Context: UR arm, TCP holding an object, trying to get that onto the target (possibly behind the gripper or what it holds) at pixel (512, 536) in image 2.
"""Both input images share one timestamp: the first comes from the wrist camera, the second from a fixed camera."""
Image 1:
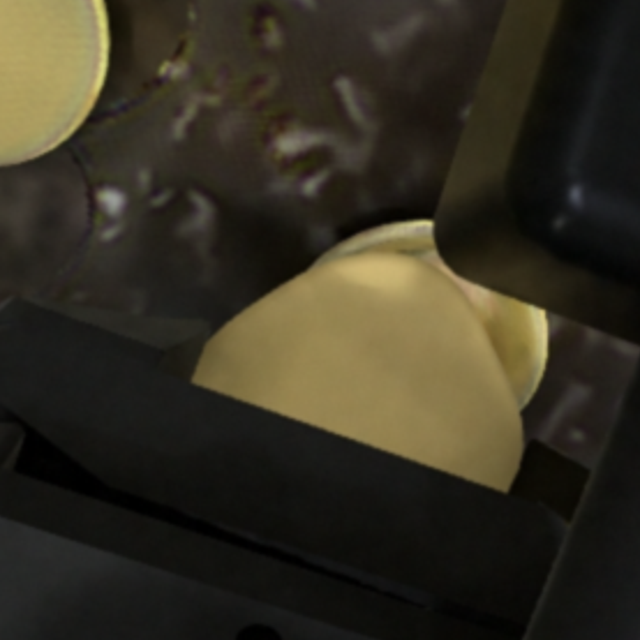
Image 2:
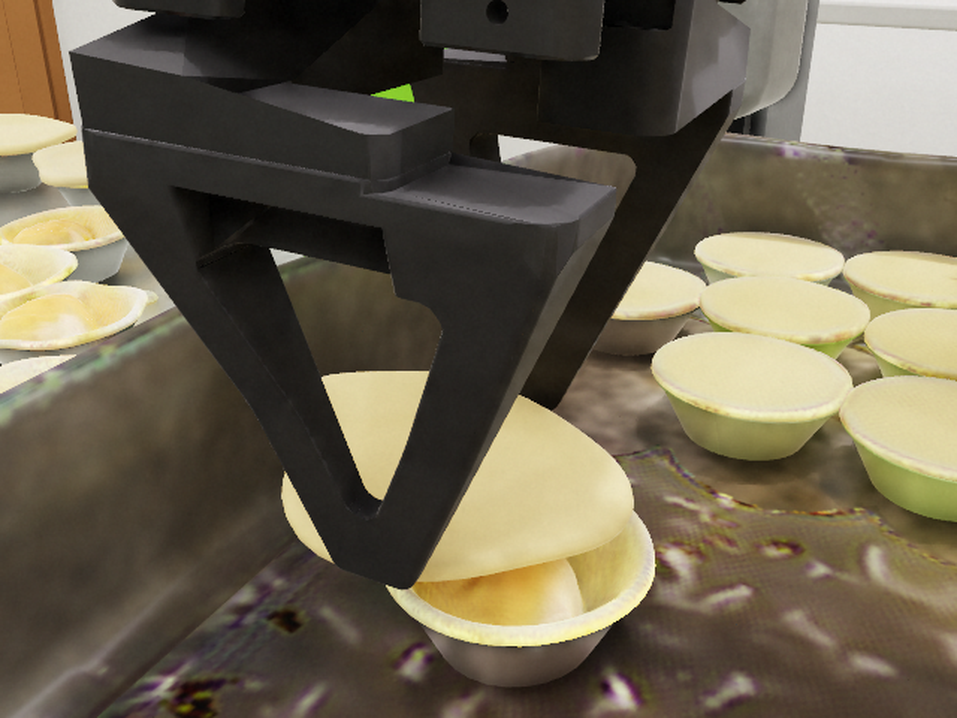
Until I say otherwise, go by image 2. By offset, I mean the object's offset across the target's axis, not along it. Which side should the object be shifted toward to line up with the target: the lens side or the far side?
the lens side
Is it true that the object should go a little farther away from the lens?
No
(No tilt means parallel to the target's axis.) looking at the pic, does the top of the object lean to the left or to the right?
right
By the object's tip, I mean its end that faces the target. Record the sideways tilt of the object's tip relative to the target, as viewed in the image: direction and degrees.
Left, 3.1°
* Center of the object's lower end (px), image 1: [360, 412]
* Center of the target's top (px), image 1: [414, 349]
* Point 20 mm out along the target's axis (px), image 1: [418, 402]
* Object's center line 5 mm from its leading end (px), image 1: [360, 424]
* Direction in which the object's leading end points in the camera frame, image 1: [0.01, -0.29, 0.96]
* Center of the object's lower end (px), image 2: [455, 483]
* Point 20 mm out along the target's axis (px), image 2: [514, 445]
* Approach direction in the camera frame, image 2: [0.00, 0.91, 0.42]
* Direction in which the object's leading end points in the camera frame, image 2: [-0.05, 0.90, 0.43]
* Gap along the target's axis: 0.0047 m
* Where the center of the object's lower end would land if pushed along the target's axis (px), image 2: [455, 503]
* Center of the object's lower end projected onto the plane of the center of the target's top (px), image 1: [360, 399]
